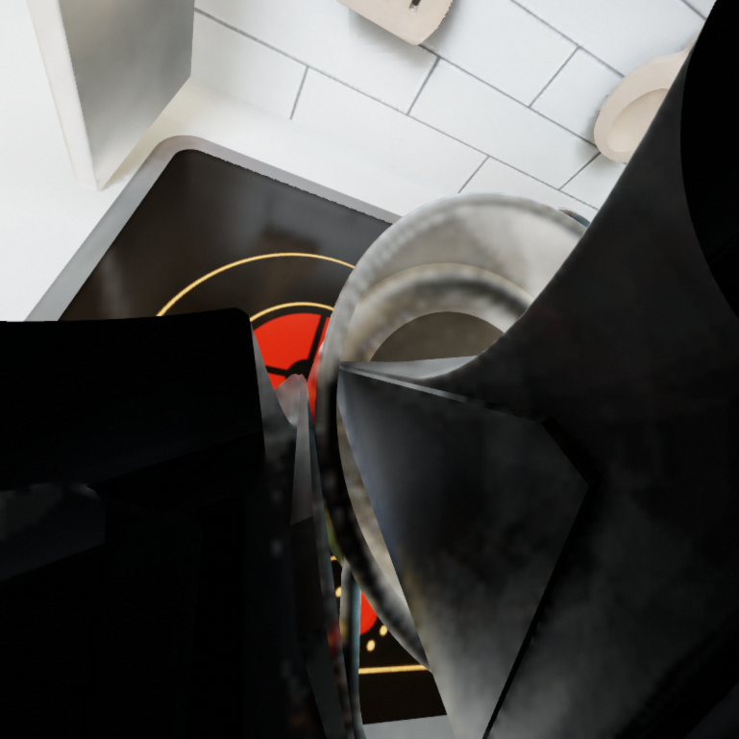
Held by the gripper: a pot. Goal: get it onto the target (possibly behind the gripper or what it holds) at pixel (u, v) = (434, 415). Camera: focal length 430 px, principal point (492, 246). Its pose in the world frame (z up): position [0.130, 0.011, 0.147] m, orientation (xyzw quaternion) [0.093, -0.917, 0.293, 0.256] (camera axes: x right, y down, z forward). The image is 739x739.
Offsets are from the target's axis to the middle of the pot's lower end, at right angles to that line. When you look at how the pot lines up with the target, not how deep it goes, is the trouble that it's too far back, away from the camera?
No
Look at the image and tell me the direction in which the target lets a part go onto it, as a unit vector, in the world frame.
[0.00, 0.00, -1.00]
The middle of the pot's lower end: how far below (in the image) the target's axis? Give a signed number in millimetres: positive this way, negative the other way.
4.3
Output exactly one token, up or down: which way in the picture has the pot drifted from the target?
down
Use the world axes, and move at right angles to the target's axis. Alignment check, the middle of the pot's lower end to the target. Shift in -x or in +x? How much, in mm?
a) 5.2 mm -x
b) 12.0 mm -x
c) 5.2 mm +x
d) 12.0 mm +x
a
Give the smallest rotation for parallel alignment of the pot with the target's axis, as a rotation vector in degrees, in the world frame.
[4, 1, 0]
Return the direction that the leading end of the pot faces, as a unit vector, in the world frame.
[0.01, -0.07, -1.00]
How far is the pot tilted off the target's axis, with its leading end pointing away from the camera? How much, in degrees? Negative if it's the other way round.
1
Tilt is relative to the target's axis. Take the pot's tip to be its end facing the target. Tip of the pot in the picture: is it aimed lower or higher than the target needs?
higher
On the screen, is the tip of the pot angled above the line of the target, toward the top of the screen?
Yes
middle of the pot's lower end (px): (461, 415)
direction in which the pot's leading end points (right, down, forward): [-0.53, 0.43, 0.73]
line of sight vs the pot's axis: 30 degrees
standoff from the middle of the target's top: 34.8 mm
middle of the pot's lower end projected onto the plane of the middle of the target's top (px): (421, 433)
